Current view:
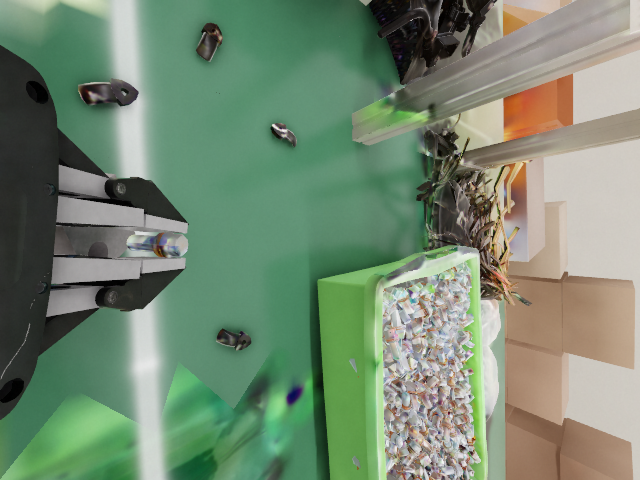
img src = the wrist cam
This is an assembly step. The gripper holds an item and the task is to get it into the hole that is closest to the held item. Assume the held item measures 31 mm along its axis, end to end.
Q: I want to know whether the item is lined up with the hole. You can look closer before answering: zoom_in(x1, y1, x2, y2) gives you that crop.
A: zoom_in(30, 140, 220, 330)
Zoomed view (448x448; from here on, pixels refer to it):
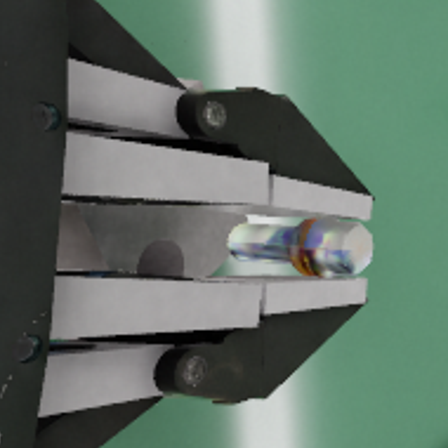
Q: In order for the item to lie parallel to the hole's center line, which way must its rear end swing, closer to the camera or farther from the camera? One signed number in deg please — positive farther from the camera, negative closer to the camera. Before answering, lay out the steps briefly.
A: If it were straight, the item would be seen about 60° from end-on
It's seen about 50° from end-on
Its rear end leans 60 - 50 = 10° closer to the camera, so its leading end points farther from the camera
So: 10
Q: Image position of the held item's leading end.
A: [241, 242]
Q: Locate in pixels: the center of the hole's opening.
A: [161, 269]
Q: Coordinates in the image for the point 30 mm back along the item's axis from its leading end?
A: [355, 248]
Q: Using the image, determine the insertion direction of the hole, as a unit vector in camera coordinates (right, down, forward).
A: [-0.99, -0.06, -0.12]
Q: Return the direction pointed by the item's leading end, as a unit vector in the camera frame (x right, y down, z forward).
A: [-1.00, -0.06, 0.07]
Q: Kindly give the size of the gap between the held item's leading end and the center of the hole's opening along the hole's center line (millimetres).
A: 17.6 mm
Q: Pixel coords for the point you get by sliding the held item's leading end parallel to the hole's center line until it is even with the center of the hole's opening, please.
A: [164, 237]
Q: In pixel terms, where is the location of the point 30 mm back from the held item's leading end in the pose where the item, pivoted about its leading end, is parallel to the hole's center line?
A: [367, 249]
